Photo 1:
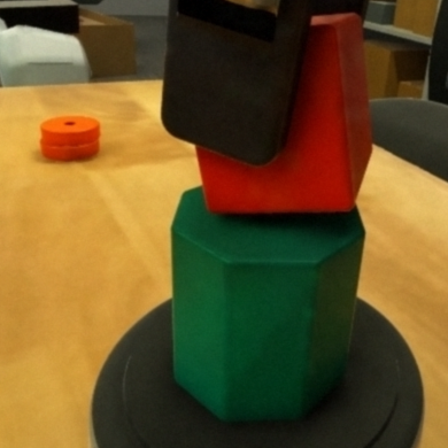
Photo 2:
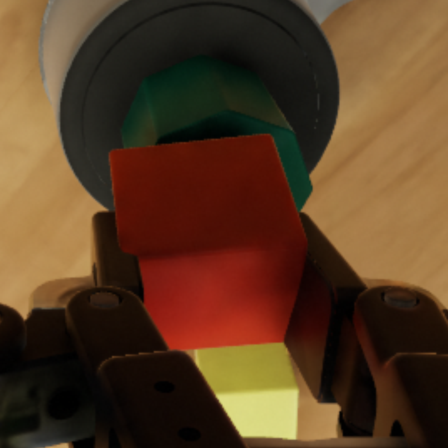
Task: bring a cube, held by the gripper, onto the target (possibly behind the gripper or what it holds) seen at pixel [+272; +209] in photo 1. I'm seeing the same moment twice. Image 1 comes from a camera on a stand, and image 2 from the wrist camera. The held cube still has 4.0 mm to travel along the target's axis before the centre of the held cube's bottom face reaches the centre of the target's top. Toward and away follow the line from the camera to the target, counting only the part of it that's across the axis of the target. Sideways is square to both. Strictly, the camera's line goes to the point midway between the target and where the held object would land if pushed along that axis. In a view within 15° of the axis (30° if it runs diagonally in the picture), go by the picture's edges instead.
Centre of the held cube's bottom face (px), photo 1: [299, 181]
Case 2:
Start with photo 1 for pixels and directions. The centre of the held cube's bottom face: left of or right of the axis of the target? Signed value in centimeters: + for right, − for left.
0.5
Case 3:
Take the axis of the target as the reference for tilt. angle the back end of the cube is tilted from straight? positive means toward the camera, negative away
-4°
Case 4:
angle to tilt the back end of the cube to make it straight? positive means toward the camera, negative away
+4°
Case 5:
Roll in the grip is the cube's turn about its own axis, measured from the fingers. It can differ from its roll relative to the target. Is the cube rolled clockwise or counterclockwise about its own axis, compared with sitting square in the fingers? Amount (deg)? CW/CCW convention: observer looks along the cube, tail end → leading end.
7° counterclockwise
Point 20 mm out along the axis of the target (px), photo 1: [277, 116]
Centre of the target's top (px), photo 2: [221, 193]
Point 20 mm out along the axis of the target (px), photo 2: [239, 240]
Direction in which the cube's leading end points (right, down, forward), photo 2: [0.02, -0.66, 0.75]
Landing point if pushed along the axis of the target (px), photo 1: [298, 197]
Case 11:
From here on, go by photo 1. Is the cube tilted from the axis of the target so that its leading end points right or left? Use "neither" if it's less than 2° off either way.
Right
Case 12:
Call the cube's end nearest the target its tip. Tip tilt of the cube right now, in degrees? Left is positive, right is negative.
-12°
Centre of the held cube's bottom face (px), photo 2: [190, 191]
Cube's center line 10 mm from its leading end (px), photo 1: [293, 136]
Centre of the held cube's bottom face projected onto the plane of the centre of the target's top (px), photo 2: [187, 182]
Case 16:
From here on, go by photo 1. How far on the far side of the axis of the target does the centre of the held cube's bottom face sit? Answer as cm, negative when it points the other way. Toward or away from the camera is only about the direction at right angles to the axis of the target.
0.6
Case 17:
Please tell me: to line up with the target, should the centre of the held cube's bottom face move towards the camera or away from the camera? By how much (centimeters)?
0.6 cm towards
